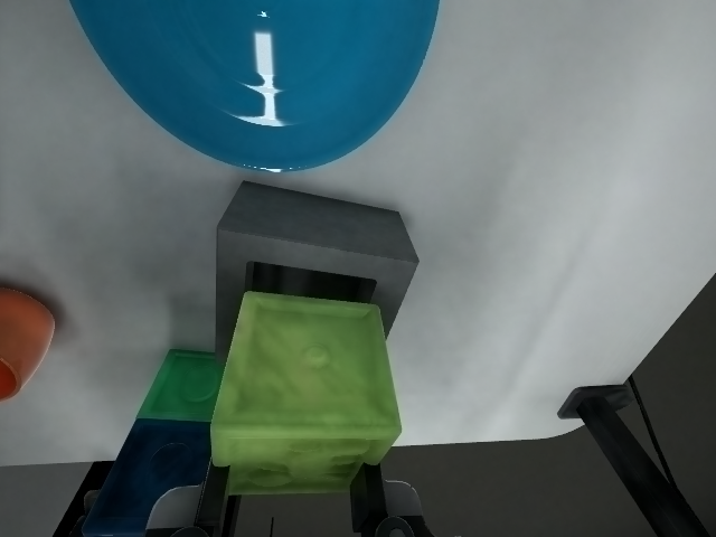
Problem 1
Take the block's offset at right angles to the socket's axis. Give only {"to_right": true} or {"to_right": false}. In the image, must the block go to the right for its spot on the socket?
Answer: {"to_right": false}
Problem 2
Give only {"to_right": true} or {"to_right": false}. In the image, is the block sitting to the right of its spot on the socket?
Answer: {"to_right": true}
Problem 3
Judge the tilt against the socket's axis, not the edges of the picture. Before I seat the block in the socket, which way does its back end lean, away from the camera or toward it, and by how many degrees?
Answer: Away from the camera, by 5 degrees.
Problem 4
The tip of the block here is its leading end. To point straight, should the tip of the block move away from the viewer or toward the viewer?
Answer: away
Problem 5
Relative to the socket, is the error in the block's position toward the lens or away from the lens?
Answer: Away from the lens
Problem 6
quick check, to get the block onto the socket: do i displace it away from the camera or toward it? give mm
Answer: toward the camera, 2.9 mm
